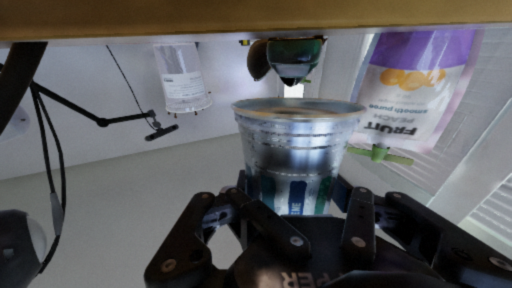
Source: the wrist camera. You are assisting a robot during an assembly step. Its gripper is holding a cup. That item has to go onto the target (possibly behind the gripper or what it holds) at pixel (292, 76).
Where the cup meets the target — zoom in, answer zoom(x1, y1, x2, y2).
zoom(180, 10, 380, 210)
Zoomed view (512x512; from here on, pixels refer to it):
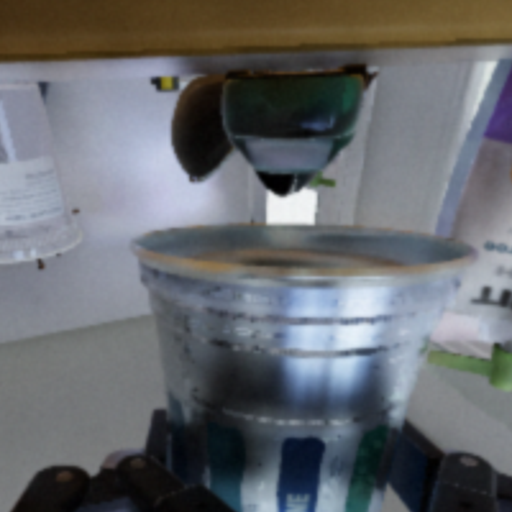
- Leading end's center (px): (291, 237)
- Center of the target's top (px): (288, 170)
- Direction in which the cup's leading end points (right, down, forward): [0.00, -0.93, -0.36]
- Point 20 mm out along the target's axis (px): (282, 248)
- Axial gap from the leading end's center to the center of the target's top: 21 mm
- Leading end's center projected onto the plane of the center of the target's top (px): (297, 161)

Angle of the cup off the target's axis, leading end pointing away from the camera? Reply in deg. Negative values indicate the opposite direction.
11

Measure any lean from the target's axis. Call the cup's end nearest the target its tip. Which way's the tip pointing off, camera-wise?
Away from the camera.

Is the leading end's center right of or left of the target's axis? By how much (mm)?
Right, 2 mm

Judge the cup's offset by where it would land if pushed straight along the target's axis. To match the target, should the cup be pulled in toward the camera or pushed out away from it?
Pulled in
